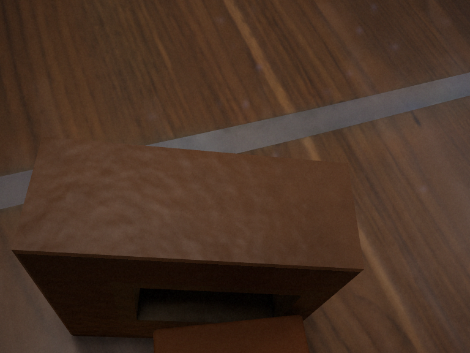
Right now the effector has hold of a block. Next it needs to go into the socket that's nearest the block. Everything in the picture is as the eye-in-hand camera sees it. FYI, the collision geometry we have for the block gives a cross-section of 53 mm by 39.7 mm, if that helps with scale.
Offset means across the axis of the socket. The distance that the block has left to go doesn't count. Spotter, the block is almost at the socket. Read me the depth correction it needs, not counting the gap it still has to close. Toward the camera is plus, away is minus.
+17.3 mm
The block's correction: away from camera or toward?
Toward the camera.
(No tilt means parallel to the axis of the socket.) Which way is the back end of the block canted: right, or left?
It's canted right.
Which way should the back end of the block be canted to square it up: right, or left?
It should be canted left.
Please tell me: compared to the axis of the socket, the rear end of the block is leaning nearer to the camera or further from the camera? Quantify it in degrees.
1 degree nearer
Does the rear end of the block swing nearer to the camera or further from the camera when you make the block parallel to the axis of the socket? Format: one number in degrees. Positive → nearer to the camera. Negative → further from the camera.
-1
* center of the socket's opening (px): [212, 308]
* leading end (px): [223, 334]
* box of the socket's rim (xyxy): [133, 287, 302, 324]
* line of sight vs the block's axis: 78 degrees
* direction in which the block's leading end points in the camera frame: [-0.14, -0.85, 0.52]
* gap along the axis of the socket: 5.3 mm
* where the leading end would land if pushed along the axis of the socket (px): [223, 320]
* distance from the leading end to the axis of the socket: 17.8 mm
